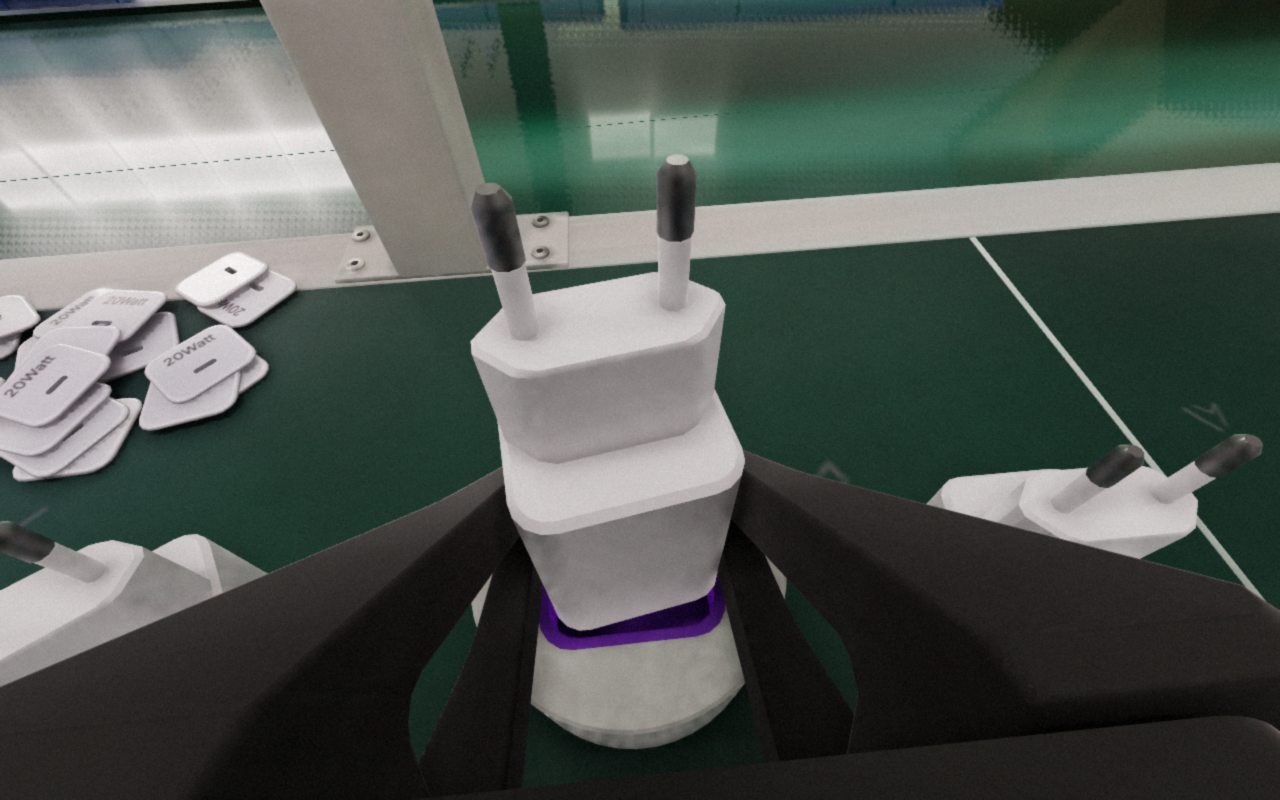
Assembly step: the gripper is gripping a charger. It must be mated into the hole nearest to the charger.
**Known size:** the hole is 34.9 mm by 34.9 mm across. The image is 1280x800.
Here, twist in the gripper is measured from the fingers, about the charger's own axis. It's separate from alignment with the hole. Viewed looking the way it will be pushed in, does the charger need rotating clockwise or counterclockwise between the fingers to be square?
clockwise
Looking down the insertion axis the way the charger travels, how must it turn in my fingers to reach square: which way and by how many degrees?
Clockwise, 10 degrees
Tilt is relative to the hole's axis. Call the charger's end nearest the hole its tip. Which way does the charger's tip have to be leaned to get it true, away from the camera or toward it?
Away
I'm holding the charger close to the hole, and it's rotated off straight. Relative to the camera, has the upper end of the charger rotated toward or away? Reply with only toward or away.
away
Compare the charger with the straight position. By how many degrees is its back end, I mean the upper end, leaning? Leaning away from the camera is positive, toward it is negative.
+2°
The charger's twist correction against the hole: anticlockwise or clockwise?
The twist correction is clockwise.
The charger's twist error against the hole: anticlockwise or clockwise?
The twist error is anticlockwise.
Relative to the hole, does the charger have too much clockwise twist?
No.
